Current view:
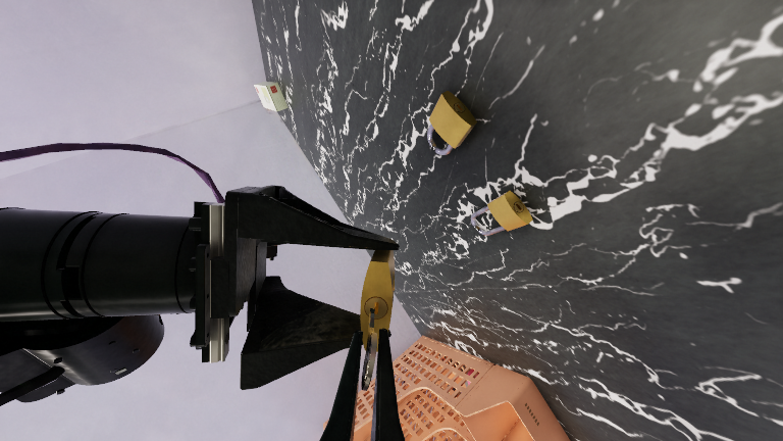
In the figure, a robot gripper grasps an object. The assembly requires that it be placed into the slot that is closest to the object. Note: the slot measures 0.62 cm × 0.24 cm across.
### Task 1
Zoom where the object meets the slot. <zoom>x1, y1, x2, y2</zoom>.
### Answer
<zoom>320, 260, 430, 370</zoom>
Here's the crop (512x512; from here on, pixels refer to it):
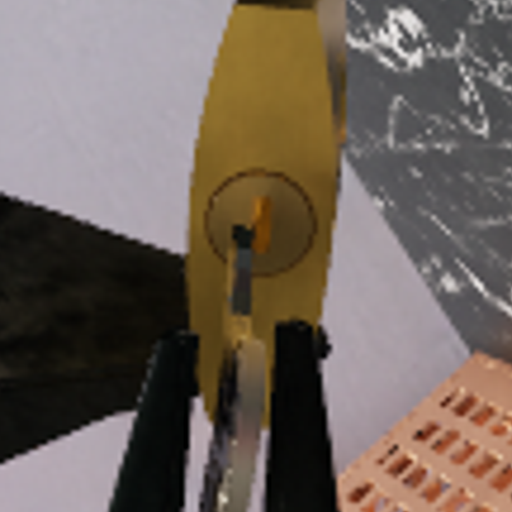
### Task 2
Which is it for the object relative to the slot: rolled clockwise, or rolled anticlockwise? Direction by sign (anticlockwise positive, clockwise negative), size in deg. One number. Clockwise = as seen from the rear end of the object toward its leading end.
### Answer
-7
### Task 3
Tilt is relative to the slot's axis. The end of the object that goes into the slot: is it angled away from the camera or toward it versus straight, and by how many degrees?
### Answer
Toward the camera, 5°
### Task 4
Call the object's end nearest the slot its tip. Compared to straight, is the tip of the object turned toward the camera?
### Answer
Yes
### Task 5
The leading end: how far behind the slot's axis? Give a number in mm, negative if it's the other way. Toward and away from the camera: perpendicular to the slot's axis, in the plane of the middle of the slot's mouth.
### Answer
-0.1
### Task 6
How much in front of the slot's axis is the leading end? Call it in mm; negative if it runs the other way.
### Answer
0.1
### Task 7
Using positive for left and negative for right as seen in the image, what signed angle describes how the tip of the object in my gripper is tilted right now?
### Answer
6°
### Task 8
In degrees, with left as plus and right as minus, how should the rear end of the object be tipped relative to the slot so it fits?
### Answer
+6°
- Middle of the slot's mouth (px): (260, 224)
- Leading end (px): (241, 233)
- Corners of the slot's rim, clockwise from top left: (250, 195), (272, 197), (269, 253), (247, 251)
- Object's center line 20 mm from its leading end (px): (234, 361)
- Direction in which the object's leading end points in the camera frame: [-0.04, -0.24, 0.97]
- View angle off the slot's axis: 26°
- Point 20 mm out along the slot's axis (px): (237, 326)
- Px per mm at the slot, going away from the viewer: 9.0
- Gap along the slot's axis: 3.0 mm
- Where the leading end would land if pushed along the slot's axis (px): (244, 219)
